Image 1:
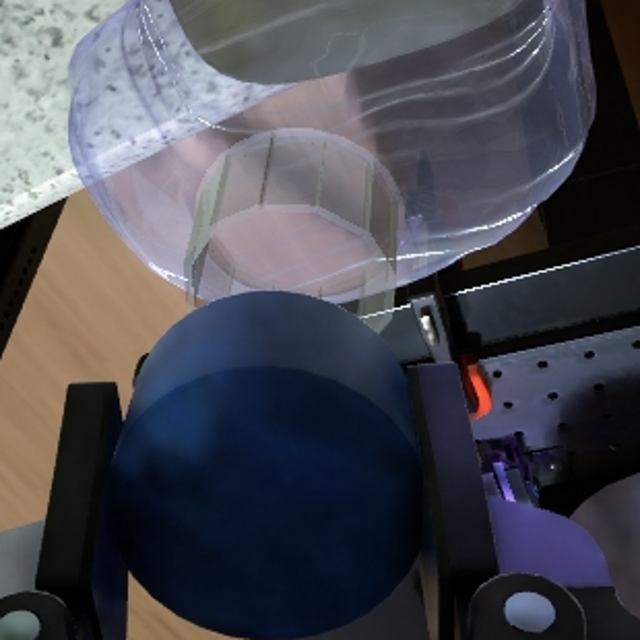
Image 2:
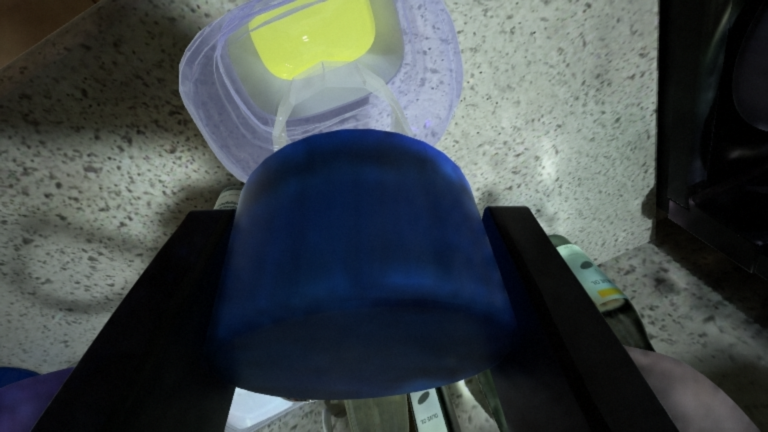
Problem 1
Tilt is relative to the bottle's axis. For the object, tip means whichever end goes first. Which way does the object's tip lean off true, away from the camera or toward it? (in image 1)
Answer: Away
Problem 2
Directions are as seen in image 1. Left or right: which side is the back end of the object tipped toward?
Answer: Right
